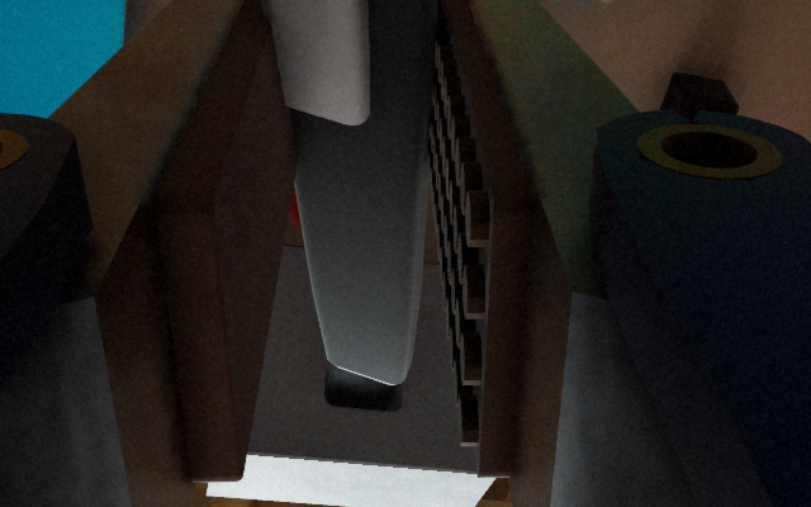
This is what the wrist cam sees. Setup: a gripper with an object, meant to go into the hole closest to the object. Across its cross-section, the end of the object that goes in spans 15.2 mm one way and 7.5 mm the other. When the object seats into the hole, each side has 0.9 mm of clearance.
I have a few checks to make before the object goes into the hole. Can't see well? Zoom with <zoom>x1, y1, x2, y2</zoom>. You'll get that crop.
<zoom>150, 47, 610, 507</zoom>
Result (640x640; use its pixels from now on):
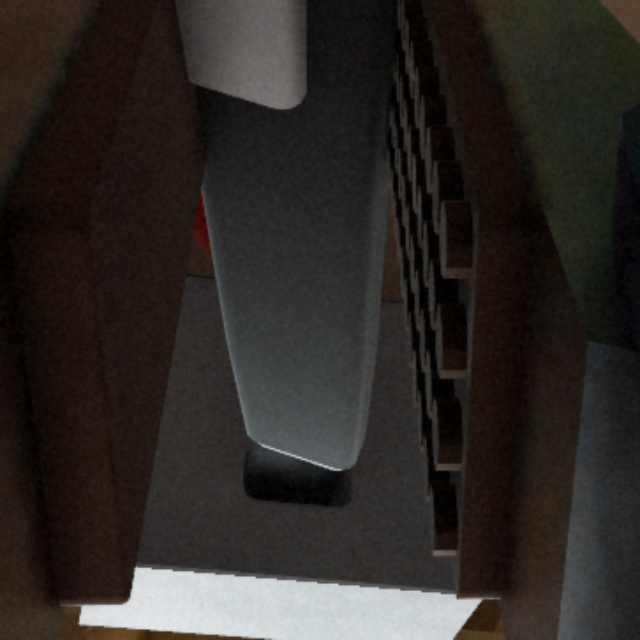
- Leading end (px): x=307, y=437
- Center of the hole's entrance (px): x=298, y=476
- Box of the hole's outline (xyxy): [242, 444, 352, 508]
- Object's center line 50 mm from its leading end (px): x=299, y=287
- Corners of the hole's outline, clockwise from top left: x=244, y=444, x=351, y=455, x=352, y=508, x=242, y=498
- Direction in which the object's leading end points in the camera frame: [-0.02, 0.40, 0.92]
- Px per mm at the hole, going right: 6.4
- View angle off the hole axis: 31.0°
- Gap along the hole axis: 30 mm
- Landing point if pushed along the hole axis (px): x=265, y=540
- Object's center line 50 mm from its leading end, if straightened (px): x=406, y=192
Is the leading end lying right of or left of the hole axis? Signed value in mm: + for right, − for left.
-1
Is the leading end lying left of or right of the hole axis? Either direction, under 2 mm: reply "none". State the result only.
none
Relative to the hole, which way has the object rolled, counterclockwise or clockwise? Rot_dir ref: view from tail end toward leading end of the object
Clockwise
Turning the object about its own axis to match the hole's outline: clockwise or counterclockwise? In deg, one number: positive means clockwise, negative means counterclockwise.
-17.9
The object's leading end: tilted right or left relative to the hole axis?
Right
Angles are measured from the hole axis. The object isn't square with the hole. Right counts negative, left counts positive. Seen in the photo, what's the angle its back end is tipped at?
7.0°
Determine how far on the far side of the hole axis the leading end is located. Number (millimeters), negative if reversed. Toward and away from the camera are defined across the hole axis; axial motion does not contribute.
-12
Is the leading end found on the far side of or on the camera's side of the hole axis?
Camera's side
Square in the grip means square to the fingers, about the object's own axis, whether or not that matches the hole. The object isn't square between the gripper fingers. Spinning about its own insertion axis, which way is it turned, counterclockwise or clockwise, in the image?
clockwise
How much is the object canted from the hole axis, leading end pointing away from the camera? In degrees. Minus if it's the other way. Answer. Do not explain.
17.3
